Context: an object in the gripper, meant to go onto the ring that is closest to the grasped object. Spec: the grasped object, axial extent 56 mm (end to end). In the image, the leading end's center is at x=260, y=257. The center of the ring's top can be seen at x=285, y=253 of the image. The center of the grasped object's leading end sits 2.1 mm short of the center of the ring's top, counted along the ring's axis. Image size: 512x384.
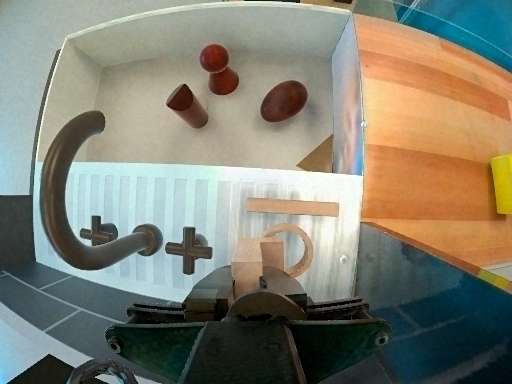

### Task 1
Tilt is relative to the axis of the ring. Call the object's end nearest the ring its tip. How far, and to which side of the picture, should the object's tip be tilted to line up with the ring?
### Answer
4° to the right
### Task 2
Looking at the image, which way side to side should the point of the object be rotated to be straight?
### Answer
Right
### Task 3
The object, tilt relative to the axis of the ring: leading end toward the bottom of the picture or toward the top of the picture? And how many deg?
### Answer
up, 1°
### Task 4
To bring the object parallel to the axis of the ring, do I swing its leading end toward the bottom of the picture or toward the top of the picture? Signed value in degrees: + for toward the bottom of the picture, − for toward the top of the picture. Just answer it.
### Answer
+1
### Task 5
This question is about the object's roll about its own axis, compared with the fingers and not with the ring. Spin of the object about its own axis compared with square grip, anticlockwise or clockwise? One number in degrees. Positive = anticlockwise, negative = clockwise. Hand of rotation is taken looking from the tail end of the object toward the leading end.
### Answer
0
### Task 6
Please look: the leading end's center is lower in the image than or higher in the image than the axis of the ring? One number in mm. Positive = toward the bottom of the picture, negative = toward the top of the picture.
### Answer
+2.3
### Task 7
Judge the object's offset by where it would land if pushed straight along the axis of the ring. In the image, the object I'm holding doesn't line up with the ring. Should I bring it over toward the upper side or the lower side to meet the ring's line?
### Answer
upper
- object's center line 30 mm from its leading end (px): x=261, y=271
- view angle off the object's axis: 16°
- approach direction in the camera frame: [0.05, 0.01, 1.00]
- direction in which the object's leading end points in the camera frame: [-0.02, -0.01, 1.00]
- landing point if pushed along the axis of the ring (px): x=260, y=256
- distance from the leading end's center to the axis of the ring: 18.0 mm
